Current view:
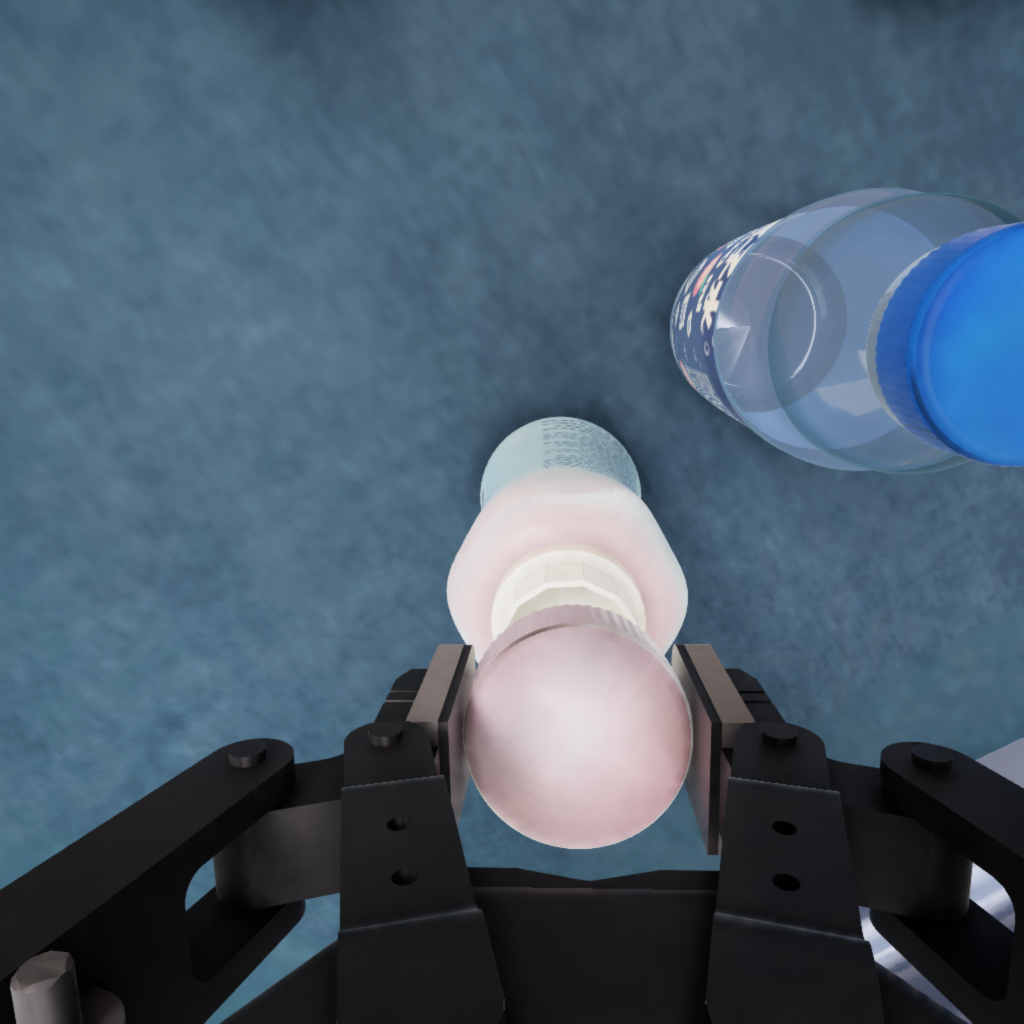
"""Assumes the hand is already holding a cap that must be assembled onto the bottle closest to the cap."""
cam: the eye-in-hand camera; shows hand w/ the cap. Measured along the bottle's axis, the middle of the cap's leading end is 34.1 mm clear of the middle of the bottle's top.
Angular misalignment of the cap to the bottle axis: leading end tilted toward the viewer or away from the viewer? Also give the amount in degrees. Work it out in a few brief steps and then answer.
Leading end at [573, 707]
10 mm back along its center line: [575, 724]
If it were straight, that would be at [574, 734]
The difference has a component of 10.0 px toward the viewer
At about 5.04 px/mm, that's 10.0 / 5.04 = 2.0 mm
Its tail end leans asin(2.0 / 10) = 12° that way, so its leading end points away from the viewer
Final answer: away, 12°

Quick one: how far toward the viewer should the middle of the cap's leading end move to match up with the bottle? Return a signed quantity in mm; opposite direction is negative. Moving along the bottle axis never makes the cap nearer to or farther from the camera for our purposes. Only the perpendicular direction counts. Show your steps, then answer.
Leading end at [573, 707], bottle at [569, 648]
Gap along the axis ≈ 34.1 mm
Pushed straight on, it lands at [570, 637]
Its miss has a component of 11.7 px toward the viewer
Scale that way ≈ 3.97 px/mm
Offset = 11.7 / 3.97 = 2.9 mm
Final answer: -2.9
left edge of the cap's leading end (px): [469, 710]
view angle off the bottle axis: 24°
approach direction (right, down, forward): [0.06, -0.24, 0.97]
